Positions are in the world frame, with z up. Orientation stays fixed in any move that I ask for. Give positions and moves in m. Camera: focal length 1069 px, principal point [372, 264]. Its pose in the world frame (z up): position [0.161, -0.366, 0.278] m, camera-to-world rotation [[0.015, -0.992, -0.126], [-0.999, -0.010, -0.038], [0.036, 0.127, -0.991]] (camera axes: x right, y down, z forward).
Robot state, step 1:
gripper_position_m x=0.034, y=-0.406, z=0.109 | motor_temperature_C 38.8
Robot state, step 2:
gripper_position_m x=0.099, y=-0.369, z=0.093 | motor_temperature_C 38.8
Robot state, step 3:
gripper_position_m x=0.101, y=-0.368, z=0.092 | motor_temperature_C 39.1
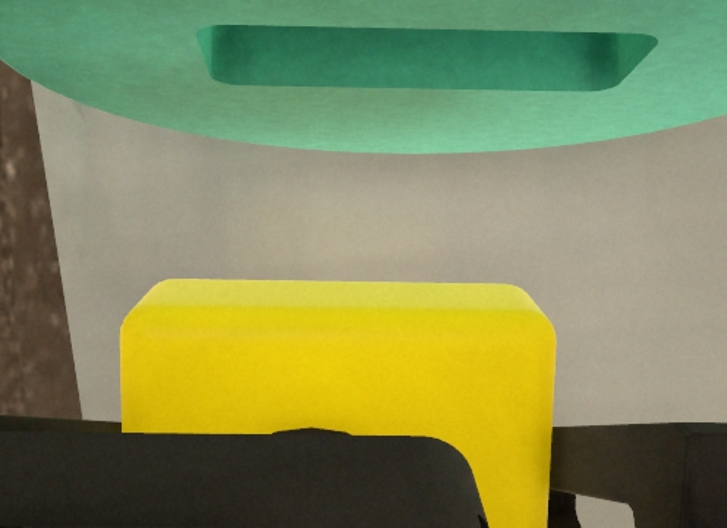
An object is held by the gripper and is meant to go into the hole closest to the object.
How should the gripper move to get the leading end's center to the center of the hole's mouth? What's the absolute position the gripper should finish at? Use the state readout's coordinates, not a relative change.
x=0.139, y=-0.381, z=0.095
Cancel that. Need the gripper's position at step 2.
x=0.099, y=-0.369, z=0.093
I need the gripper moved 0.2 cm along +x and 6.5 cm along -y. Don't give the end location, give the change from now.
x=0.002, y=-0.065, z=0.000
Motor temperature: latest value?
39.1 C
